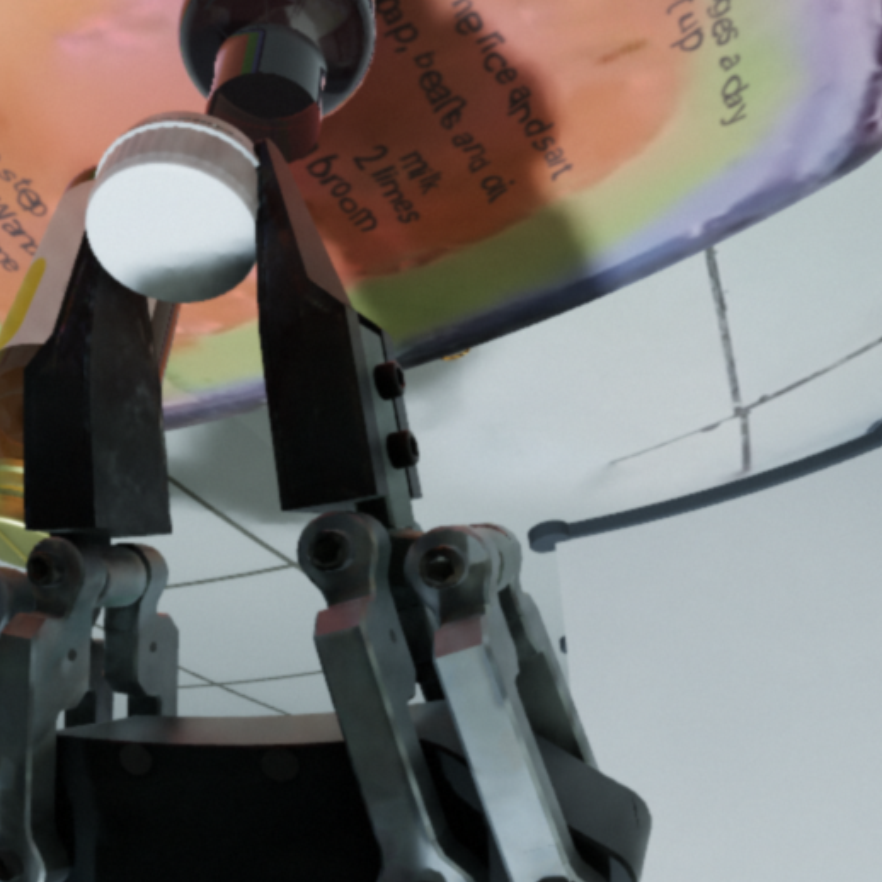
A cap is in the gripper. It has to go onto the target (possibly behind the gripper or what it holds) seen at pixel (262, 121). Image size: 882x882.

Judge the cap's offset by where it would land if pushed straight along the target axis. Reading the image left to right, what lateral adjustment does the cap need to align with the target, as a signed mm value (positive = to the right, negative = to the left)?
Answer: +10 mm
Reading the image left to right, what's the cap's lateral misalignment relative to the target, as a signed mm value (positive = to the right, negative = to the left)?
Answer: -10 mm
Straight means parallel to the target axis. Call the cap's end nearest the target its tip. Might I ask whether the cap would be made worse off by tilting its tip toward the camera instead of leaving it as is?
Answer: No
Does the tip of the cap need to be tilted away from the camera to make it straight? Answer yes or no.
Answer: no
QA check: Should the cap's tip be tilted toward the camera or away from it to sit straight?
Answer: The tip should be tilted 6° toward the camera.
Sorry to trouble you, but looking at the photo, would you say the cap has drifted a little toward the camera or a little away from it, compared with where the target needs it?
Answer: away
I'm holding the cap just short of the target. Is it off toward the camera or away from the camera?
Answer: It's off away from the camera.
